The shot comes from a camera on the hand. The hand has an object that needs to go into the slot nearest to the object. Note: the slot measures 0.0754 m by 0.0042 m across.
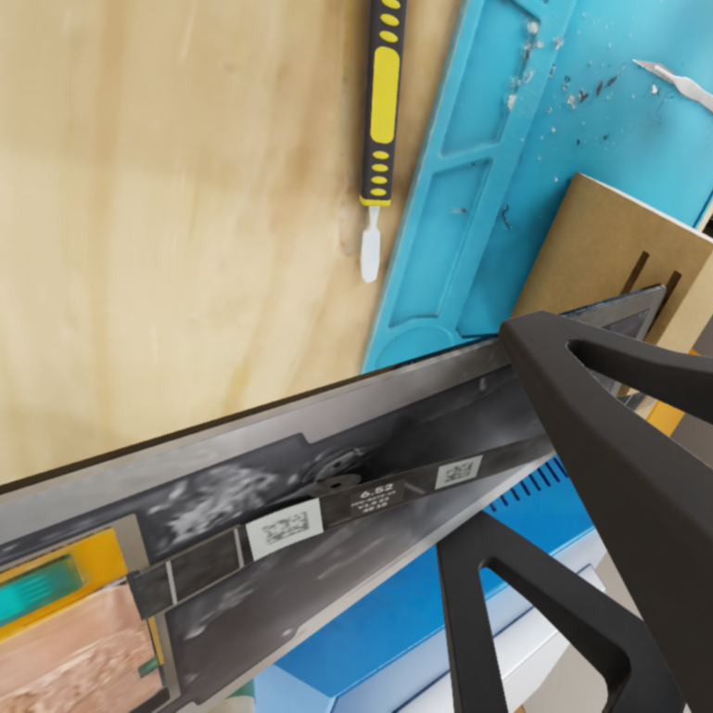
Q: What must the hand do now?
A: Swing the object's back end 12° up in the image, pivoting on its leading end. Shift the object 5 mm up in the image and 2 mm away from the camera. Then slide it straight in.
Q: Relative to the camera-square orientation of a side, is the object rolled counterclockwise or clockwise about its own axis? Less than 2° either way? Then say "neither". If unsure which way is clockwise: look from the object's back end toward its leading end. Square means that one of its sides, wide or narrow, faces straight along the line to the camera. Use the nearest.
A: Counterclockwise
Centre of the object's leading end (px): (632, 355)
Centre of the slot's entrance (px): (637, 343)
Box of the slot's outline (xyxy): [597, 270, 682, 410]
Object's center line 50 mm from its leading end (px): (556, 398)
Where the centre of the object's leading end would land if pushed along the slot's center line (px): (642, 354)
